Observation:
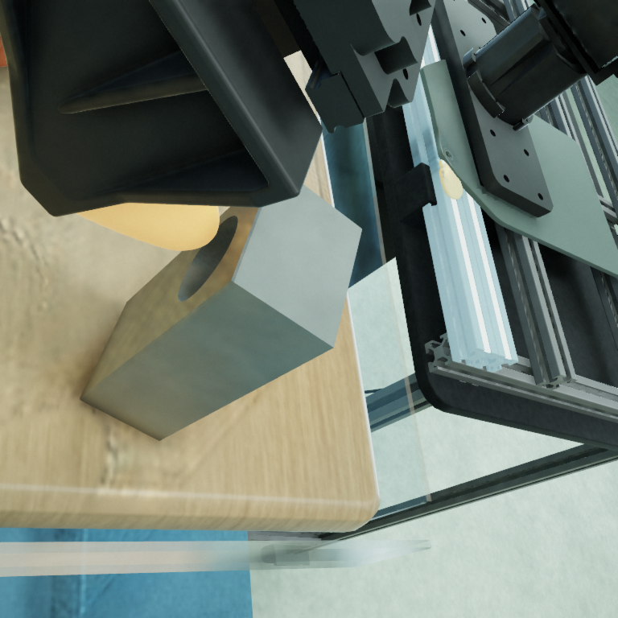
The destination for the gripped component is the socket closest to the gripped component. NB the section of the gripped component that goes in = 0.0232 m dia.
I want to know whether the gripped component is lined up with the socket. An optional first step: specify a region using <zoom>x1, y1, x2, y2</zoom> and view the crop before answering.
<zoom>120, 130, 340, 350</zoom>
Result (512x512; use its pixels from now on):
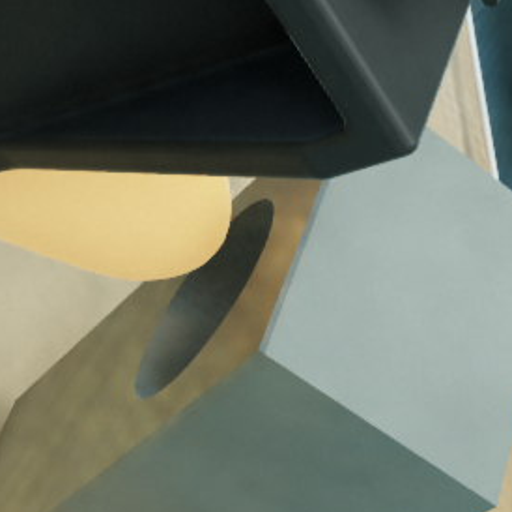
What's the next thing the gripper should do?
Tilt the gripped component's rear end 3° down in the image, pivoting on its leading end. Move the gripped component 6 mm down in the image. Then guide it straight in.
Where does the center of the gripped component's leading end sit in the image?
x=215, y=249
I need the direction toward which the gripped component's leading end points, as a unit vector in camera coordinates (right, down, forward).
[0.73, 0.56, 0.39]
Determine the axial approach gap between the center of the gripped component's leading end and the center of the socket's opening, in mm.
2 mm
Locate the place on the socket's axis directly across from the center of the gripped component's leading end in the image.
x=187, y=287
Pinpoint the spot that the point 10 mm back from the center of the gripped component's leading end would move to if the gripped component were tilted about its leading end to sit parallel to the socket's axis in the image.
x=145, y=202
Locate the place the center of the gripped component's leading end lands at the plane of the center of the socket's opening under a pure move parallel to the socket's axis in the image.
x=230, y=260
